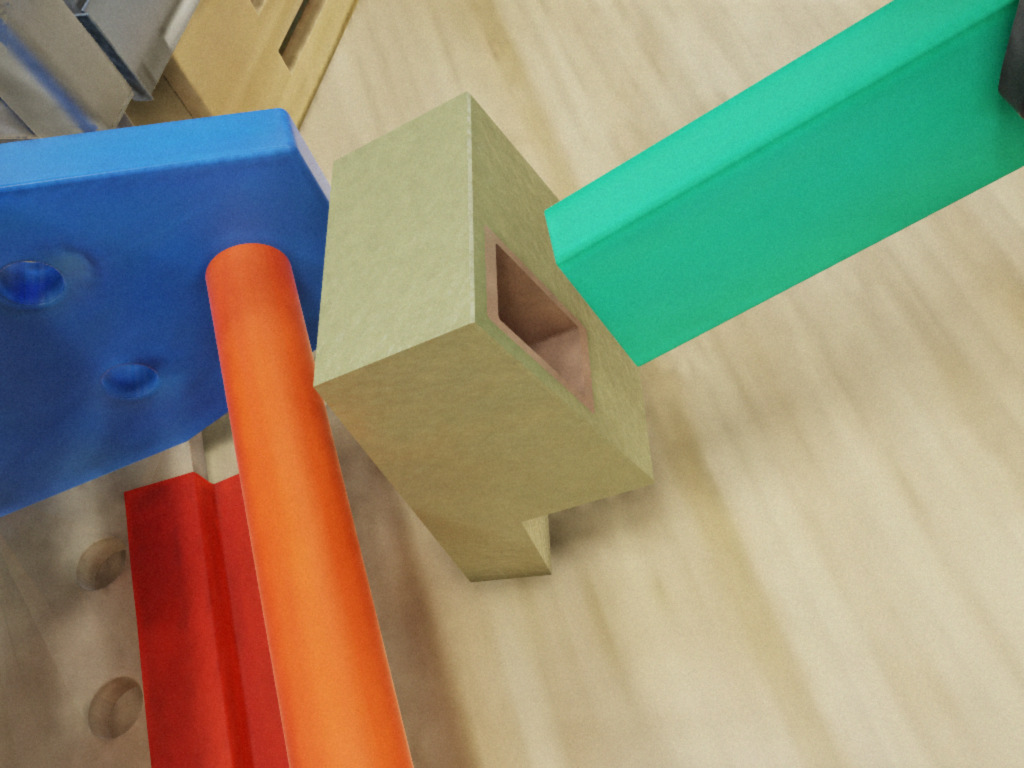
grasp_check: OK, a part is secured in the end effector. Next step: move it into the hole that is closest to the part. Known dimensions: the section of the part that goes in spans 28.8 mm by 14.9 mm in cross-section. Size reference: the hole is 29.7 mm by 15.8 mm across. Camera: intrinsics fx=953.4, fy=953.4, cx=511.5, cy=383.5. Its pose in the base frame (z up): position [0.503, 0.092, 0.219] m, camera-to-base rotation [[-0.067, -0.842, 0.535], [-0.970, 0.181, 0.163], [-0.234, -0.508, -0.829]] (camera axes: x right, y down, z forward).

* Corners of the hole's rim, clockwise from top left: [495, 242], [579, 327], [585, 398], [498, 318]

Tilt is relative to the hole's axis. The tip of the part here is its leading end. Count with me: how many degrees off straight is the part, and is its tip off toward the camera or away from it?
7.3 degrees, toward the camera.

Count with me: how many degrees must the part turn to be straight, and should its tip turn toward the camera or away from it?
7.3 degrees, away from the camera.

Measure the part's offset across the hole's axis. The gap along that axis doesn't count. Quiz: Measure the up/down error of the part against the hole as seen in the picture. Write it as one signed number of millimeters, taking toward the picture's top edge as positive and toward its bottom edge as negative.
+2.1 mm

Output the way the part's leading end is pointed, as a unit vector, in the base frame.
[-0.16, 0.94, -0.29]
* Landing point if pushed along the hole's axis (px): [540, 311]

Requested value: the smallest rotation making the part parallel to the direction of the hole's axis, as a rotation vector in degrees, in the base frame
[-1, -3, -10]
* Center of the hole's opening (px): [542, 323]
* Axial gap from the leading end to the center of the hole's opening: 10.1 mm
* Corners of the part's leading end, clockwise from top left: [542, 209], [621, 314], [637, 369], [554, 263]

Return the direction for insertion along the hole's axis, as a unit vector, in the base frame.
[0.02, 0.95, -0.31]

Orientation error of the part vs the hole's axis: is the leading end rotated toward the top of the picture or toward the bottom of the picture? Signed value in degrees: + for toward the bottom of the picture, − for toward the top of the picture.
7.4
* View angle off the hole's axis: 67.8°
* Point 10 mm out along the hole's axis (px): [593, 303]

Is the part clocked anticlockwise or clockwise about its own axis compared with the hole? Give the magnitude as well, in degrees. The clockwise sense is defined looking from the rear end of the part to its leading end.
Clockwise, 9.1°

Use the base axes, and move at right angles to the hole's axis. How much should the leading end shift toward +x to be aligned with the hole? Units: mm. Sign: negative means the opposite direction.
-2.4
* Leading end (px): [591, 291]
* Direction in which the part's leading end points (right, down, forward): [-0.84, 0.45, 0.31]
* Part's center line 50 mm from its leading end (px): [870, 136]

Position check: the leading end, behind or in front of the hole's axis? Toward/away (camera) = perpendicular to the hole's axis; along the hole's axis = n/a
Behind

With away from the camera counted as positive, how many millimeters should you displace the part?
-1.1 mm
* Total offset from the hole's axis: 2.4 mm
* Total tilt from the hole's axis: 10.4°
